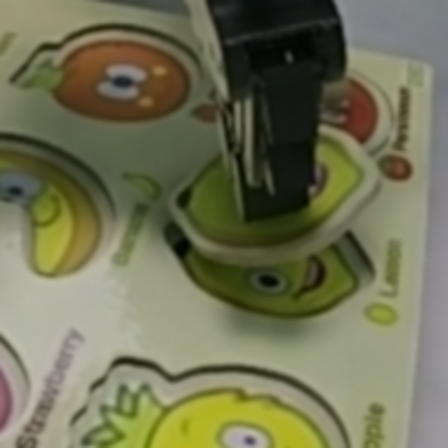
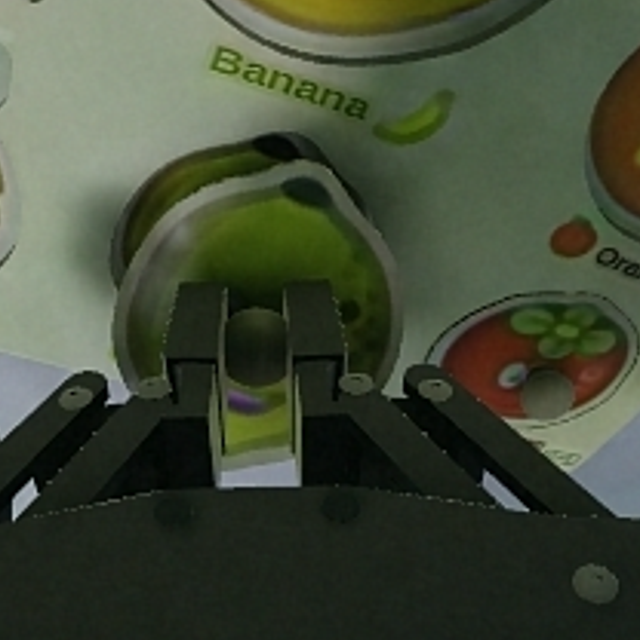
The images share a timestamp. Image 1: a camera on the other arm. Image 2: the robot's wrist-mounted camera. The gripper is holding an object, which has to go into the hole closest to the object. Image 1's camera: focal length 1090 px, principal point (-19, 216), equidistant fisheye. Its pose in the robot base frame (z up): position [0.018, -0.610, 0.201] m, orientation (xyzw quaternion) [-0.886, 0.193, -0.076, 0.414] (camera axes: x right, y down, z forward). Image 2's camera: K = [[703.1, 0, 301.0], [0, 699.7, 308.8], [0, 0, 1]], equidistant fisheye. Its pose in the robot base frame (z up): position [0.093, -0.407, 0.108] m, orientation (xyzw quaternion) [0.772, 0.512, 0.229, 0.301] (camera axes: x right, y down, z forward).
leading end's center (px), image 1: (275, 196)
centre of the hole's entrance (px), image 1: (270, 250)
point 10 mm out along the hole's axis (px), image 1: (276, 222)
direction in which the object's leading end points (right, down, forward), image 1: [0.45, 0.68, 0.58]
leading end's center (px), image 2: (258, 323)
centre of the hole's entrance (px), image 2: (243, 264)
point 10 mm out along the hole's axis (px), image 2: (242, 300)
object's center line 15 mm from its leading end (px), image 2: (258, 358)
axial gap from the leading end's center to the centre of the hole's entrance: 16 mm
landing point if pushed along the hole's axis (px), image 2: (258, 261)
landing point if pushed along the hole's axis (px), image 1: (266, 243)

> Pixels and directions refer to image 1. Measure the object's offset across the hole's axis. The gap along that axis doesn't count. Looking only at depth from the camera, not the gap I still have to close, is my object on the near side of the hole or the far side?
It's on the far side.

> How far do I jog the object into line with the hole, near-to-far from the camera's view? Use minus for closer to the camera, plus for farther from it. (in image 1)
-3 mm
